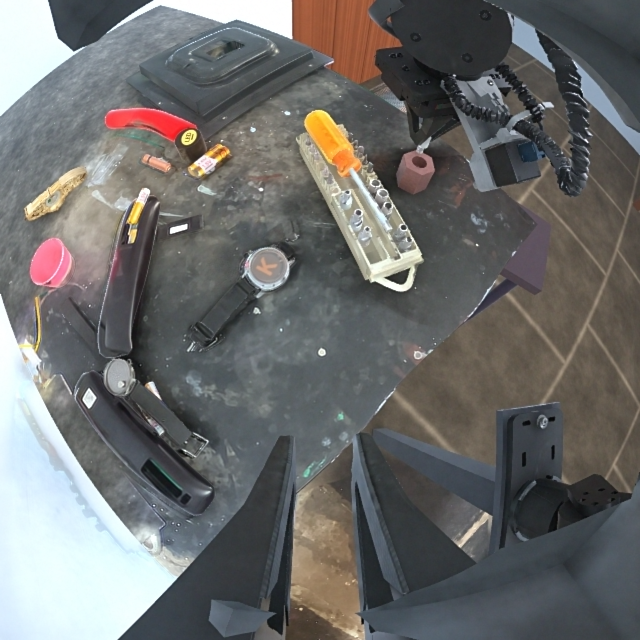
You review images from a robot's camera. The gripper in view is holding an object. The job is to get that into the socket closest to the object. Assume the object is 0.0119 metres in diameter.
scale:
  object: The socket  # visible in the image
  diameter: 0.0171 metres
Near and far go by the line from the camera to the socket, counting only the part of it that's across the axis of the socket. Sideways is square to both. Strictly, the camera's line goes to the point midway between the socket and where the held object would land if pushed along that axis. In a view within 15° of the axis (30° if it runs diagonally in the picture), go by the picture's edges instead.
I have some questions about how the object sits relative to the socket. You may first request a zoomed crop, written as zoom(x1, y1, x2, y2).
zoom(360, 100, 460, 200)
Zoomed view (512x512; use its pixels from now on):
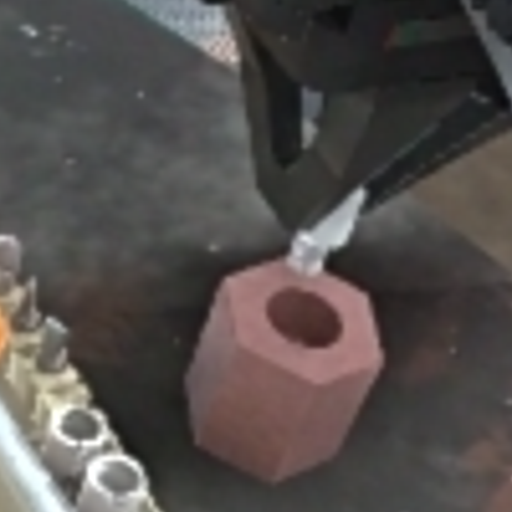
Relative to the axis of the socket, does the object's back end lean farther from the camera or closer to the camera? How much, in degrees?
Hard to tell from this view: somewhere between 27° closer and 4° farther. A closer look or another angle would help.
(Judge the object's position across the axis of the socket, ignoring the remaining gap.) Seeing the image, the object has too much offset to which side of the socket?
The left
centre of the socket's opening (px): (304, 317)
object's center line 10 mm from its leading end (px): (317, 231)
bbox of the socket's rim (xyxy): [265, 288, 342, 348]
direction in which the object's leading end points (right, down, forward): [-0.02, 0.22, 0.98]
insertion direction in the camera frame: [-0.04, 0.24, 0.97]
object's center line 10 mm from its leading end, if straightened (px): (317, 231)
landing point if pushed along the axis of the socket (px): (289, 297)
